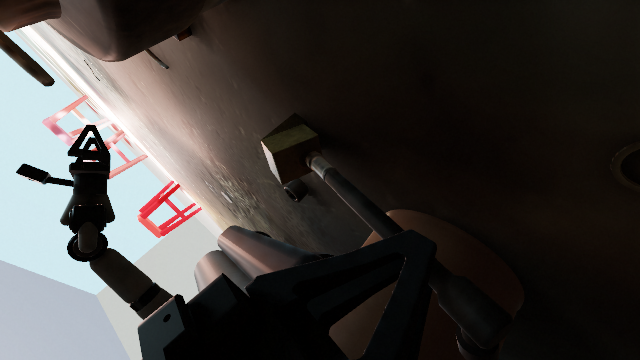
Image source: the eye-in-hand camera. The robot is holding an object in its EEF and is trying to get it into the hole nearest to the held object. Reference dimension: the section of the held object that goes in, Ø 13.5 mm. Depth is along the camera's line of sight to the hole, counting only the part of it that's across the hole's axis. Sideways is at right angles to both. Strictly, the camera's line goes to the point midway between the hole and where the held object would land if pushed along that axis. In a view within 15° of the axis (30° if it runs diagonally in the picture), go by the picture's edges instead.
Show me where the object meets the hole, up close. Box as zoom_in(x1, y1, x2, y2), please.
zoom_in(280, 120, 380, 220)
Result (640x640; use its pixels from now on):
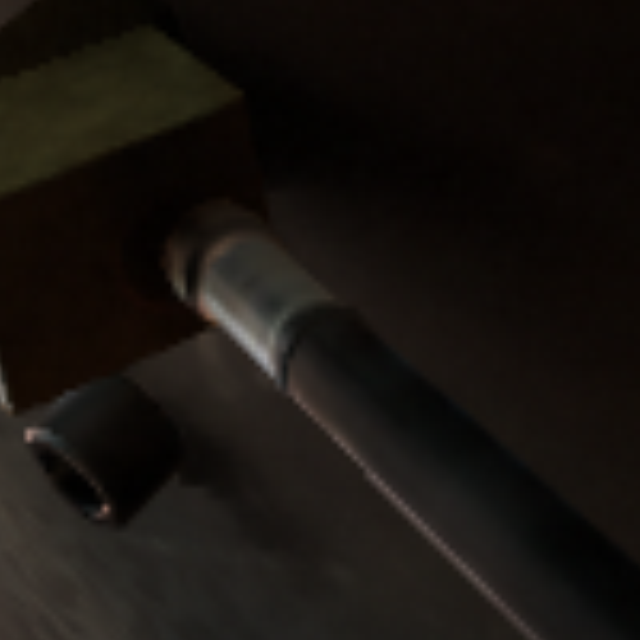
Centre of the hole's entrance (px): [180, 246]
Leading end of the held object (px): [208, 246]
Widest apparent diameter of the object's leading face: 106 px
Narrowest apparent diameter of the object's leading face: 86 px
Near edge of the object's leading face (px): [176, 215]
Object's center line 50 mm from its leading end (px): [419, 445]
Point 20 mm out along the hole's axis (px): [253, 316]
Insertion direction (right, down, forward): [-0.45, -0.46, 0.76]
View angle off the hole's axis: 35.3°
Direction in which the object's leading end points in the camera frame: [-0.45, -0.46, 0.77]
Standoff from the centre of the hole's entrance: 1.8 mm
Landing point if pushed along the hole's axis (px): [201, 240]

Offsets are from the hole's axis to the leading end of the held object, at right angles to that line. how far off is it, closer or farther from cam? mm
farther, 1.7 mm

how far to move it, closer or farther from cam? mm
closer, 1.7 mm

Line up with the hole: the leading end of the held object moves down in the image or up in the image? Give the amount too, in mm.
Down, 2.4 mm

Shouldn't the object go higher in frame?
No
